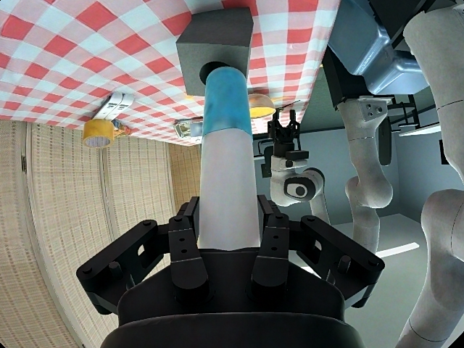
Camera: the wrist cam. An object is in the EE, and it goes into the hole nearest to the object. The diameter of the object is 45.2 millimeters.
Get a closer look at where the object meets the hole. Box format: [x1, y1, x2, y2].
[120, 60, 310, 250]
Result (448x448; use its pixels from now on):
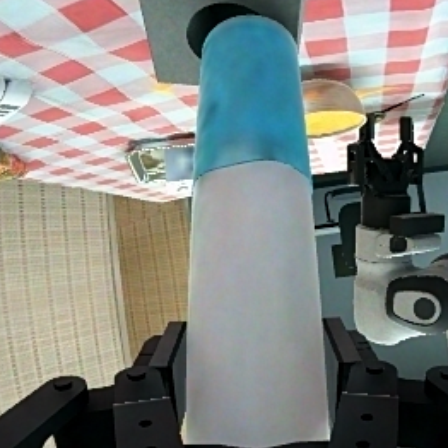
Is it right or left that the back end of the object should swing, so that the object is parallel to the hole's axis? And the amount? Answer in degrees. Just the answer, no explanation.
9° left
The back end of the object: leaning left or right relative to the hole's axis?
Right
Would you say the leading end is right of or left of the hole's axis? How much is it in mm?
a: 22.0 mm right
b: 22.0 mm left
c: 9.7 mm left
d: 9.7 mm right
d
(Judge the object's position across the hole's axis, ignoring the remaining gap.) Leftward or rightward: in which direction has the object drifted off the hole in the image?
Rightward
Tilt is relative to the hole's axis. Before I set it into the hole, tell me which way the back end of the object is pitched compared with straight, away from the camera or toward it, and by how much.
Toward the camera by 5°
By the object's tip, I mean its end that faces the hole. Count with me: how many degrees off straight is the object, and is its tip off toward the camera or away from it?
5 degrees, away from the camera.
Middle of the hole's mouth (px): (231, 39)
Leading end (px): (249, 48)
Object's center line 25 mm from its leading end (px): (249, 83)
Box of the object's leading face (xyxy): [204, 13, 293, 80]
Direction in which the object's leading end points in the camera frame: [-0.03, -0.91, 0.41]
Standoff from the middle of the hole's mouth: 6.1 mm
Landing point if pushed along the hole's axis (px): (251, 40)
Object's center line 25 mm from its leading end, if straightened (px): (239, 84)
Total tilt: 11°
